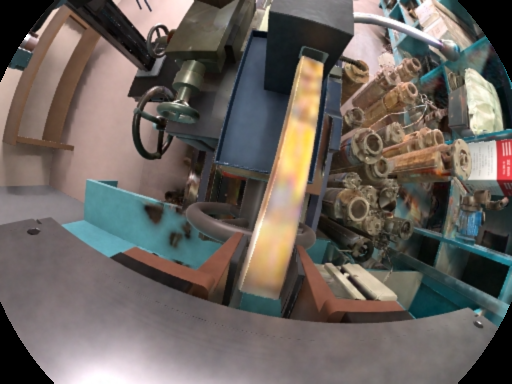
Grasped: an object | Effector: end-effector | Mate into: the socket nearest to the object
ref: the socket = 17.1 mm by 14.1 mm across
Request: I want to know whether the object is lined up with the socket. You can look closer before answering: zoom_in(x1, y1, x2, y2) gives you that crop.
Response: zoom_in(240, 10, 380, 150)
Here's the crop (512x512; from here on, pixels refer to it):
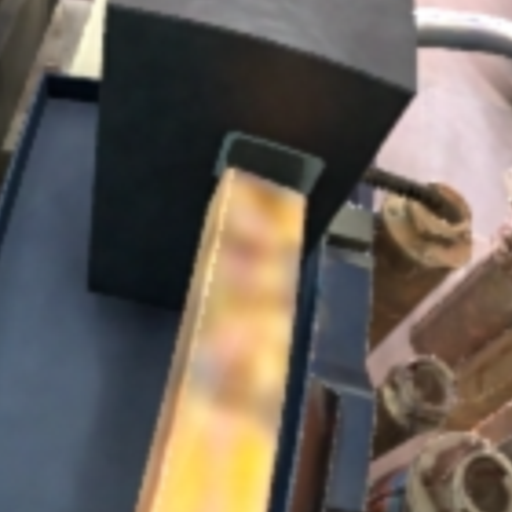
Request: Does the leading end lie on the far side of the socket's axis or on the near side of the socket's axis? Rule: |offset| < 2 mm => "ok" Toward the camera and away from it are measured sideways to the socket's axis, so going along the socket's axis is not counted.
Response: Near side
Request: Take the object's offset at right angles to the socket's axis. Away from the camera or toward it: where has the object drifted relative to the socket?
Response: Toward it
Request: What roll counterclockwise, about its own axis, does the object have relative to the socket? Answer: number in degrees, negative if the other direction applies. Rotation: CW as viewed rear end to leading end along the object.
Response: -5.2
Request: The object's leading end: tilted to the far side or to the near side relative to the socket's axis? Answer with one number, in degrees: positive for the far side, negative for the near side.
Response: 8.3
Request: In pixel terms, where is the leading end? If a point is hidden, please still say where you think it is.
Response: (257, 198)
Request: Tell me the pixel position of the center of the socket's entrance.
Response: (267, 168)
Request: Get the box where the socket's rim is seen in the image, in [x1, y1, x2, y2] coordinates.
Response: [219, 135, 318, 199]
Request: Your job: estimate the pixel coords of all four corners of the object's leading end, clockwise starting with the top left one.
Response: (229, 161), (308, 192), (282, 232), (208, 204)
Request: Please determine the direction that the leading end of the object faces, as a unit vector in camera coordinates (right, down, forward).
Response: [0.25, -0.96, 0.10]
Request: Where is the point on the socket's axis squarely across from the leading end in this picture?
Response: (260, 210)
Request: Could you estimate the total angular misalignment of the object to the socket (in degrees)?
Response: 8.3°
